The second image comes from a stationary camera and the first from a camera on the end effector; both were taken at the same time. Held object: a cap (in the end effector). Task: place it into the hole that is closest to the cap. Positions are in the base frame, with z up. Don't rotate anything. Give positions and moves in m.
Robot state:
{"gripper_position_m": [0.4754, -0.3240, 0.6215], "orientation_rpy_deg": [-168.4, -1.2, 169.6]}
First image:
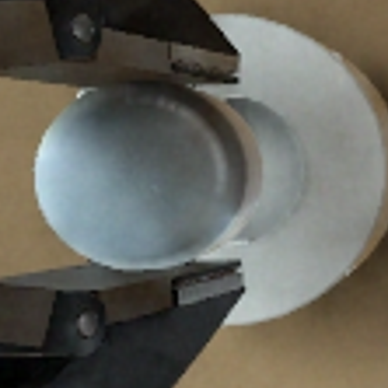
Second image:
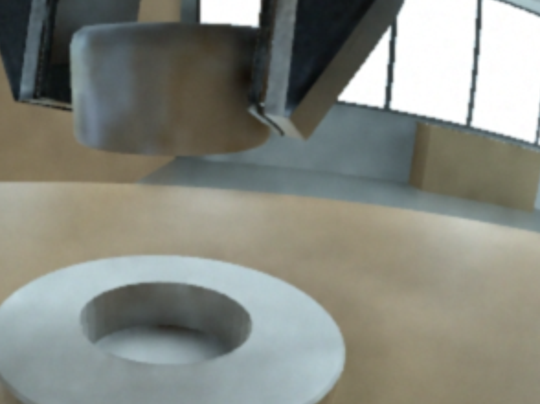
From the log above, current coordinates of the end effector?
[0.4754, -0.3240, 0.6215]
